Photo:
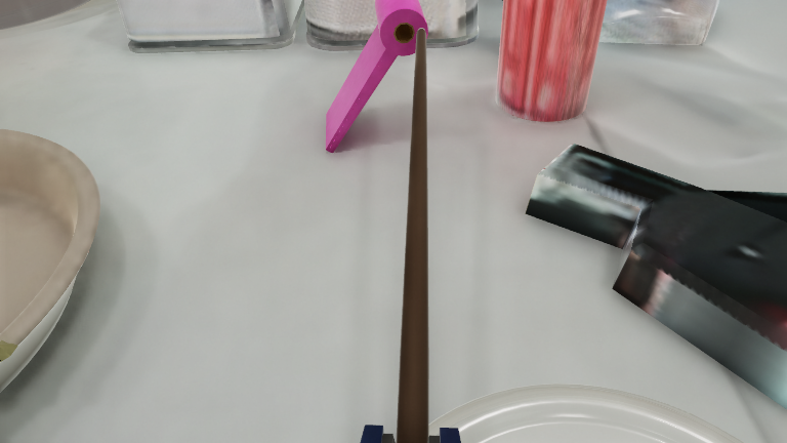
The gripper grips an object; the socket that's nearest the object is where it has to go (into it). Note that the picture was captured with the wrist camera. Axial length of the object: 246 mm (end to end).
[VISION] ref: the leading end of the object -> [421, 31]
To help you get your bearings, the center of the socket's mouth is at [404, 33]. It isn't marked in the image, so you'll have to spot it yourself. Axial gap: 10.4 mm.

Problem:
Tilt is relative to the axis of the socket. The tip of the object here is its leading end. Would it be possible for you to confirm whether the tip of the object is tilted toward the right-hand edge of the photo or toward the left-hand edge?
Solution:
It is tilted toward the right-hand edge.
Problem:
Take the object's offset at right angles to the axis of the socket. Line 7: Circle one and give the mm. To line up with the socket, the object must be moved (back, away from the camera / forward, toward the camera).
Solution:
Back, away from the camera, 2.5 mm
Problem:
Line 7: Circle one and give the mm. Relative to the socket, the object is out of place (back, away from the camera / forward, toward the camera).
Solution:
Forward, toward the camera, 2.5 mm
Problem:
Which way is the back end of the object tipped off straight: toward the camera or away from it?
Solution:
The back end is tipped away from the camera.
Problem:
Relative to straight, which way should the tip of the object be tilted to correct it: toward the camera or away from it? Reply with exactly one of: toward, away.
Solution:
away
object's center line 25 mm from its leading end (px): [420, 64]
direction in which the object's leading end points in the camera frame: [0.04, -0.75, 0.66]
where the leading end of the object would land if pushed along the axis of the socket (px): [418, 22]
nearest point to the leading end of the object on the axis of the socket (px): [406, 42]
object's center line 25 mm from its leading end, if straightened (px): [429, 54]
